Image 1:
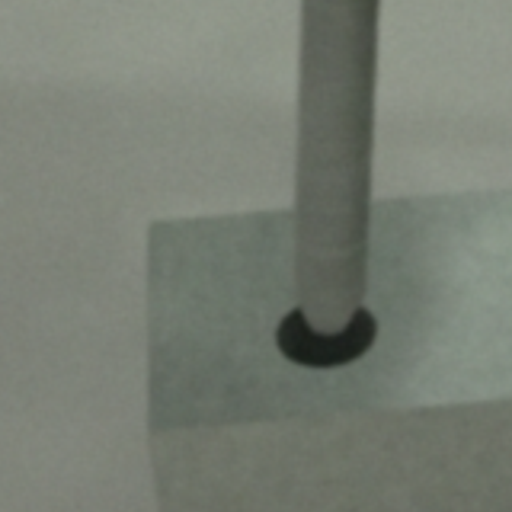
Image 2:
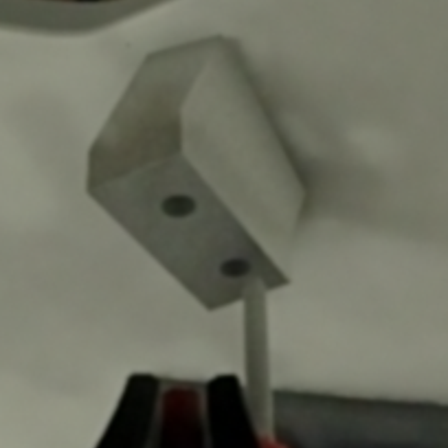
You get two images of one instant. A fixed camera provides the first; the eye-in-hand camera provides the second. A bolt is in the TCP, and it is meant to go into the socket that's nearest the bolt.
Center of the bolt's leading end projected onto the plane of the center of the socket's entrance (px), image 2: (252, 260)
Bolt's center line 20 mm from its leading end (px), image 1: (334, 135)
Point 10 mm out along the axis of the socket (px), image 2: (238, 300)
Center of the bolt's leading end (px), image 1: (327, 324)

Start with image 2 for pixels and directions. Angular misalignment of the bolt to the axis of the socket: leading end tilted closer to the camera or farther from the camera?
Farther

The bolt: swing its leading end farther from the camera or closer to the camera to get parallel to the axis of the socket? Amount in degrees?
7° closer

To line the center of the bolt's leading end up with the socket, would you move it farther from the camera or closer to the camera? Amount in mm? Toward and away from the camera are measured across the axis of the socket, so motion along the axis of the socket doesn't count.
2.6 mm farther

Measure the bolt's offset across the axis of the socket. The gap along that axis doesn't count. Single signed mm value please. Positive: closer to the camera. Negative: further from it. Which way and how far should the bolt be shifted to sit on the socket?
-2.6
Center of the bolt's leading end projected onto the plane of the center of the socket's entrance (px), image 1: (334, 375)
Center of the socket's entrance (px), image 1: (326, 332)
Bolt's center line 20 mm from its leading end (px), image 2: (256, 340)
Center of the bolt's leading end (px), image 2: (254, 278)
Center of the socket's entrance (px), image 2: (235, 268)
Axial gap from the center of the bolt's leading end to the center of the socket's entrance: 5.6 mm
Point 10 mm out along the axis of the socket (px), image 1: (313, 241)
